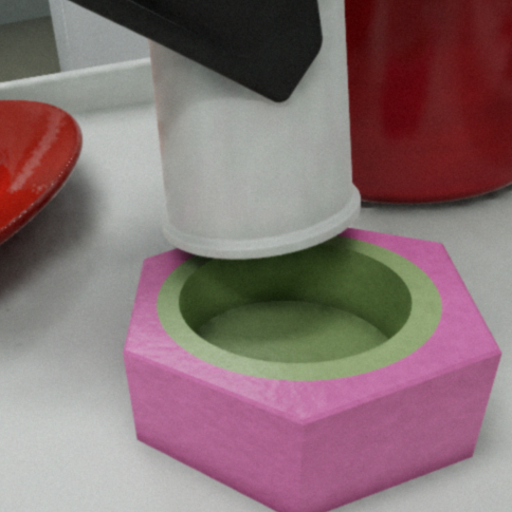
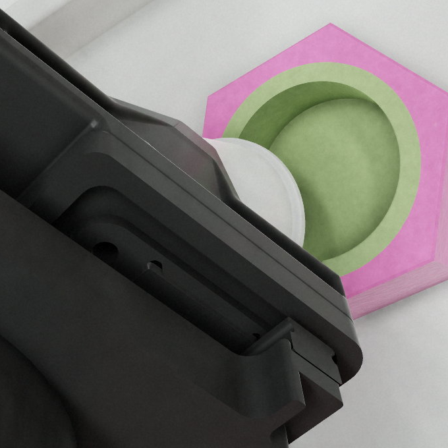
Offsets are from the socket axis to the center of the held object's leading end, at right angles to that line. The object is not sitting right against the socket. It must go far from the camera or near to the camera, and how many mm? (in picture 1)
Near to the camera, by 23.7 mm.
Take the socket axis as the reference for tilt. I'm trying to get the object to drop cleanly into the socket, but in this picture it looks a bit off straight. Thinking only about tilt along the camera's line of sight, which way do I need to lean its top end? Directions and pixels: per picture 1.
Toward the camera
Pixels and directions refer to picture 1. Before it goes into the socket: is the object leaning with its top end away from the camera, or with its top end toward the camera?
away
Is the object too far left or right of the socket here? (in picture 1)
left
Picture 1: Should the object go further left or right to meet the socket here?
right
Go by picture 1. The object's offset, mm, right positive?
-7.0 mm
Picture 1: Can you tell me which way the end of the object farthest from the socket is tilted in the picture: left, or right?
Left
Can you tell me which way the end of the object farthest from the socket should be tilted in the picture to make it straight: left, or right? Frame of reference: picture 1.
Right
